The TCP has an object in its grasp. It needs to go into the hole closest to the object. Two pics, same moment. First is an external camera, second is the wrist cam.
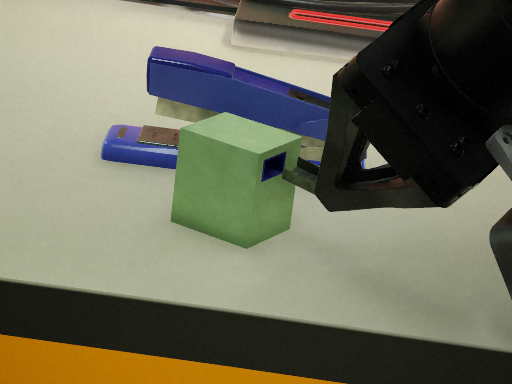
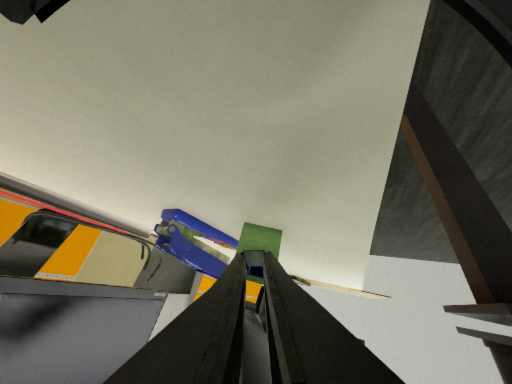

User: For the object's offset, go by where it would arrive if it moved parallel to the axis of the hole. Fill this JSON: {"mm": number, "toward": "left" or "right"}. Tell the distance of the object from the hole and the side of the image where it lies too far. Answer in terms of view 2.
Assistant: {"mm": 3, "toward": "left"}

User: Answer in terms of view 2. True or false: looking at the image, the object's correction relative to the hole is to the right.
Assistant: True

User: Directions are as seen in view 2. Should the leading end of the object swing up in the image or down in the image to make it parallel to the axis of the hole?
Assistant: Up

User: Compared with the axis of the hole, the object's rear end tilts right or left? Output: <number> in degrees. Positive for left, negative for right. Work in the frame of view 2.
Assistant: 0

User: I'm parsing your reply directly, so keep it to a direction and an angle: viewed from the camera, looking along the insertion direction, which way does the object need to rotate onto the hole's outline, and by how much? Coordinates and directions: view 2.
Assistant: clockwise 13°

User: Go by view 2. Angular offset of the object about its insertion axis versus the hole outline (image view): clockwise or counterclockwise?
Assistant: counterclockwise

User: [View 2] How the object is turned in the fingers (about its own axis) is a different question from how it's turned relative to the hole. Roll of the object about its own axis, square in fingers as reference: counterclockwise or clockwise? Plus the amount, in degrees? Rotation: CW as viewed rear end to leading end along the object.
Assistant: Clockwise, 1°

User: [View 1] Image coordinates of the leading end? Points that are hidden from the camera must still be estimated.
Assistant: (290, 167)

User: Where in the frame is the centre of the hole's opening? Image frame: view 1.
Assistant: (273, 166)

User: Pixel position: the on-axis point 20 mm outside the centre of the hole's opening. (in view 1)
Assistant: (312, 179)

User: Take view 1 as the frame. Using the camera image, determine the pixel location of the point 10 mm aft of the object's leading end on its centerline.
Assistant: (309, 176)

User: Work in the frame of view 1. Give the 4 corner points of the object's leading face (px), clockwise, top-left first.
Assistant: (283, 168), (298, 156), (297, 166), (281, 178)

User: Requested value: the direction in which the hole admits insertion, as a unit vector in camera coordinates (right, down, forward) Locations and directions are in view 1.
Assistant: [-0.83, -0.28, 0.49]

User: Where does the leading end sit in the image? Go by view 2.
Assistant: (255, 269)

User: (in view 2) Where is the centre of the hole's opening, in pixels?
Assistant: (258, 269)

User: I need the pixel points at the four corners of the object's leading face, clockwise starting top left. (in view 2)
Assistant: (247, 265), (263, 265), (263, 273), (246, 273)

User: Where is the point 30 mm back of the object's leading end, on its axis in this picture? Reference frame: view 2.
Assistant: (254, 256)

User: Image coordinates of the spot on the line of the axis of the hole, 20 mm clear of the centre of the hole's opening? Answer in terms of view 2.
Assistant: (259, 267)

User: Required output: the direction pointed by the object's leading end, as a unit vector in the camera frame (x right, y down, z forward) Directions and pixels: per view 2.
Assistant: [0.01, 0.64, 0.77]

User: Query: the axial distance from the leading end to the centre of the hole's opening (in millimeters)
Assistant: 7 mm

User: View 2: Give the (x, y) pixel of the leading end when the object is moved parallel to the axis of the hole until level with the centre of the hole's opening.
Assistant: (255, 270)

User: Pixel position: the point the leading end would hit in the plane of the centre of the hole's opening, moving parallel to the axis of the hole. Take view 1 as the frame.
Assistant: (277, 163)
